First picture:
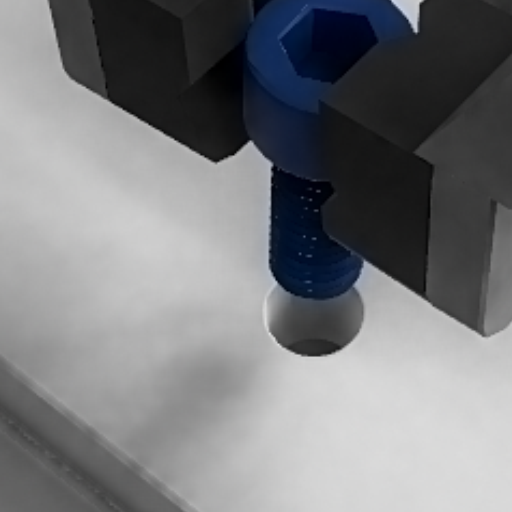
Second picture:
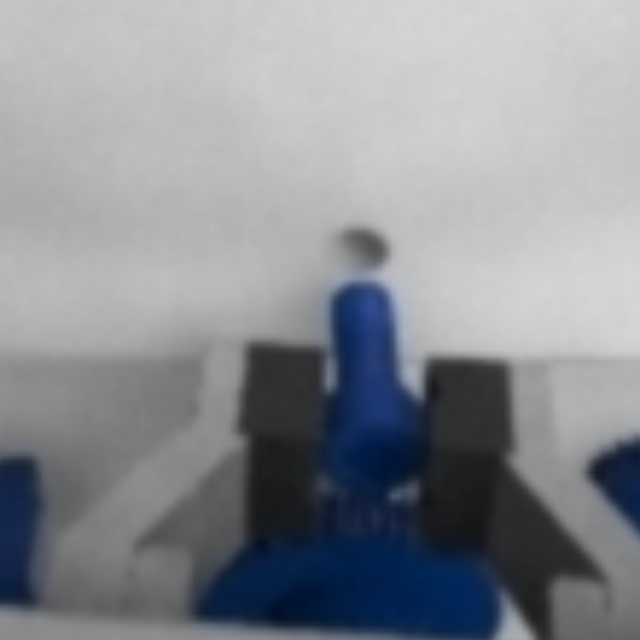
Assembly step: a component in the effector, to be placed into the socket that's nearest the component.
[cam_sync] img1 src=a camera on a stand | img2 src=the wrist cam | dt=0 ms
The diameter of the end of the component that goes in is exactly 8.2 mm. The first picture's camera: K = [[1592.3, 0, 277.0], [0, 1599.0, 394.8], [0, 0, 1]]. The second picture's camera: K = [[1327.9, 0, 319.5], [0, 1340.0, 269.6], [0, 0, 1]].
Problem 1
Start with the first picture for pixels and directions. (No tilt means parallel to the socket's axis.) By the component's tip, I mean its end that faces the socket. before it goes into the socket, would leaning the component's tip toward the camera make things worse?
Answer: yes
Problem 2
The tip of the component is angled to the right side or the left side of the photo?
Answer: It is angled to the left side.
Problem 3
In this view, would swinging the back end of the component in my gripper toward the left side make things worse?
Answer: No
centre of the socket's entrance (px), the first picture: (313, 311)
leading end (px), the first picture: (316, 264)
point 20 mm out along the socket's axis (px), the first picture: (313, 194)
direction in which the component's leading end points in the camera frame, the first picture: [-0.02, 0.49, 0.87]
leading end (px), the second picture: (362, 303)
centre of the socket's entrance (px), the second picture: (355, 253)
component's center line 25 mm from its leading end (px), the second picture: (371, 443)
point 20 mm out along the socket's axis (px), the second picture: (363, 363)
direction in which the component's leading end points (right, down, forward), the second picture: [-0.02, -0.64, 0.77]
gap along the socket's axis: 9.3 mm
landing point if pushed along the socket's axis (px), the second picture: (358, 254)
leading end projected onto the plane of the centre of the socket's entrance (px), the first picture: (315, 315)
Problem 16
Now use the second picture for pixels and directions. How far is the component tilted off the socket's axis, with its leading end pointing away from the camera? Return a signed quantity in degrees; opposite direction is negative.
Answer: 4.8
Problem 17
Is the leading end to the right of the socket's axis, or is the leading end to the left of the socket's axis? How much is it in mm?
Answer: right, 0.4 mm
